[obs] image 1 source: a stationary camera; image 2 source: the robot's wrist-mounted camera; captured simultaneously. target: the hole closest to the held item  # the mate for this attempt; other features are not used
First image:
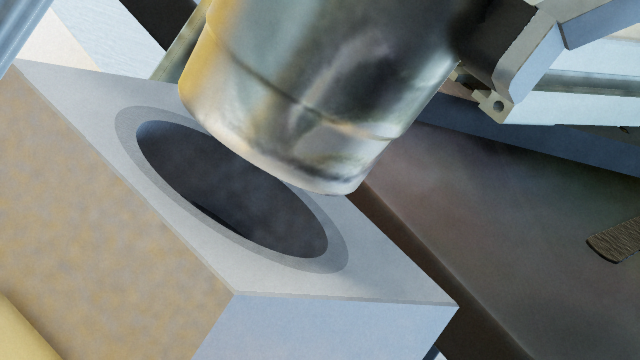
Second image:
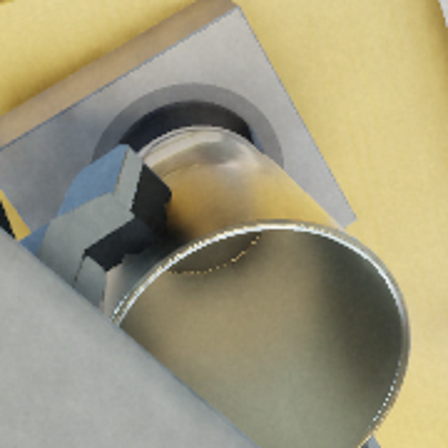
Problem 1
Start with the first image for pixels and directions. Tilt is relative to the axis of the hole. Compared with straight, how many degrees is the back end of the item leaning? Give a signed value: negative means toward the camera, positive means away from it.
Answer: +2°
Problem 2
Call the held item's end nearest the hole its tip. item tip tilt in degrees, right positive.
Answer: 2
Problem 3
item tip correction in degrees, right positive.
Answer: -2
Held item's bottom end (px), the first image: (263,140)
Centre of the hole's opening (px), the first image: (232,188)
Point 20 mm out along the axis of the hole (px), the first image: (278,118)
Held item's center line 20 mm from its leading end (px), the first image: (308,68)
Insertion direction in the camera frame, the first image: [-0.53, 0.79, 0.30]
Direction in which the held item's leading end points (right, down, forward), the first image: [-0.51, 0.82, 0.26]
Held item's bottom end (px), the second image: (195,198)
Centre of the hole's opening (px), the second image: (188,179)
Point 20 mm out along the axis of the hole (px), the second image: (199,206)
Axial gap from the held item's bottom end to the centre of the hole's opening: 13.6 mm
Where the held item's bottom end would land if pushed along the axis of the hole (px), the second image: (188,180)
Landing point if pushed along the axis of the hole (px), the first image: (233,187)
